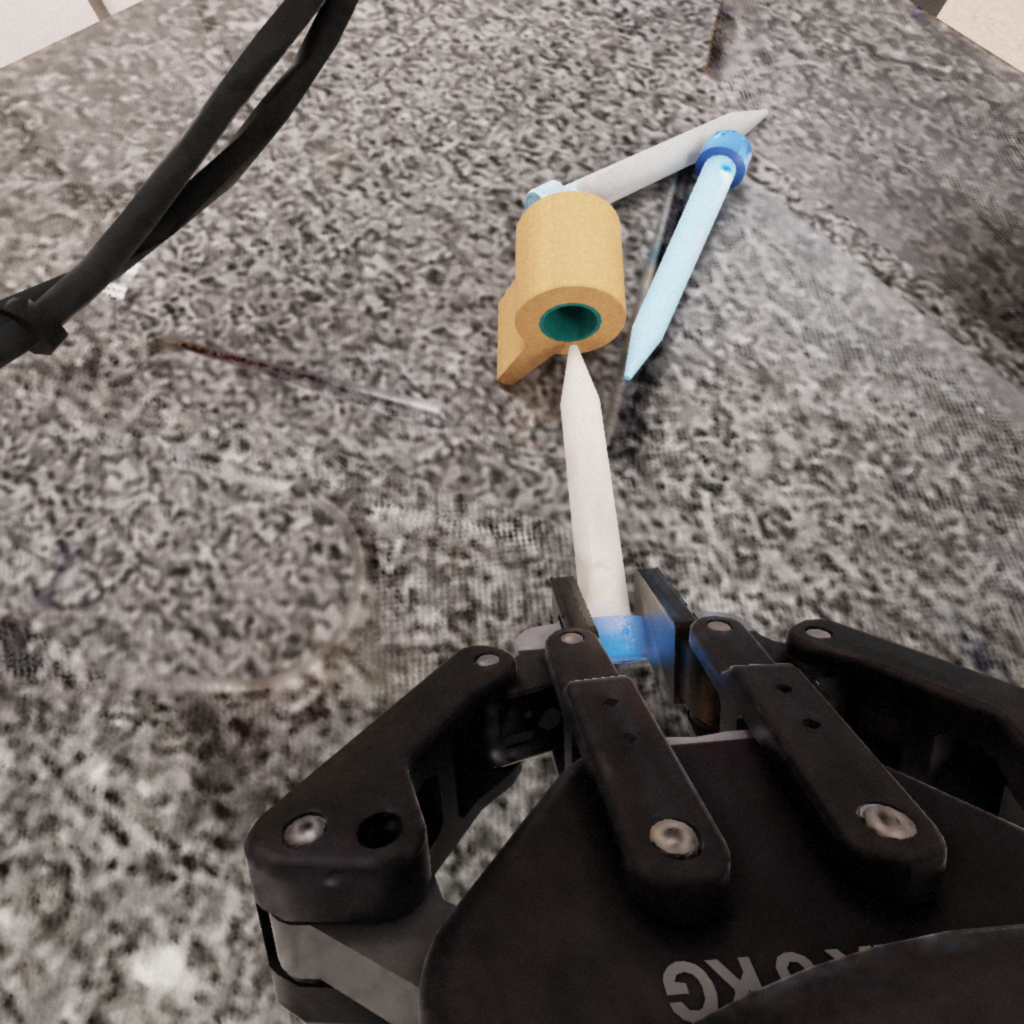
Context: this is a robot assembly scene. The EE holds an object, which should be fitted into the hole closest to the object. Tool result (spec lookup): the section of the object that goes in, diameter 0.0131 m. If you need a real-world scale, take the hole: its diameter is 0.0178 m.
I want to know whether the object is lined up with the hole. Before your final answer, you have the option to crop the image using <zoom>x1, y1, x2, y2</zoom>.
<zoom>500, 270, 710, 480</zoom>
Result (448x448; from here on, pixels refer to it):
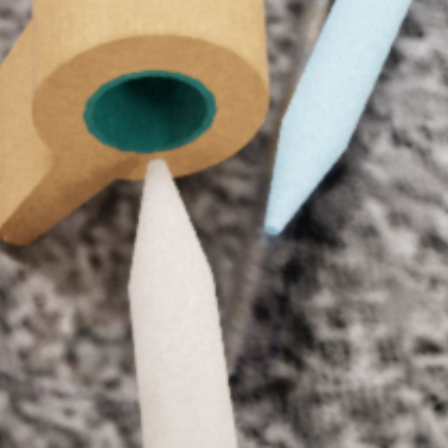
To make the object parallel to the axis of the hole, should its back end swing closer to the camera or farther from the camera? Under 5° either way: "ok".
ok
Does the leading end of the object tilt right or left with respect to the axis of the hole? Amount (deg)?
4° left
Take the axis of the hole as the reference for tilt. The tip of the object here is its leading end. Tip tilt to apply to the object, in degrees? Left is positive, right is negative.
-4°
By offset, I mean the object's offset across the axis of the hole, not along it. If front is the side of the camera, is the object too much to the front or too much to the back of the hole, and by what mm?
Too much to the back, 8.4 mm.
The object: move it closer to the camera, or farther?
Closer
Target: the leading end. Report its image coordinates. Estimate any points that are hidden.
(156, 164)
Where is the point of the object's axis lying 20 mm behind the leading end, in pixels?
(169, 272)
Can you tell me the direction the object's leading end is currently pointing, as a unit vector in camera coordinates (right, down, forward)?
[-0.06, -0.94, 0.34]
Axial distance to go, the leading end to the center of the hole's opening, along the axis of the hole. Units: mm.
3.7 mm
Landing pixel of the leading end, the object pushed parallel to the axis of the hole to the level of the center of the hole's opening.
(156, 145)
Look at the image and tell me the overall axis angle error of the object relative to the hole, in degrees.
5
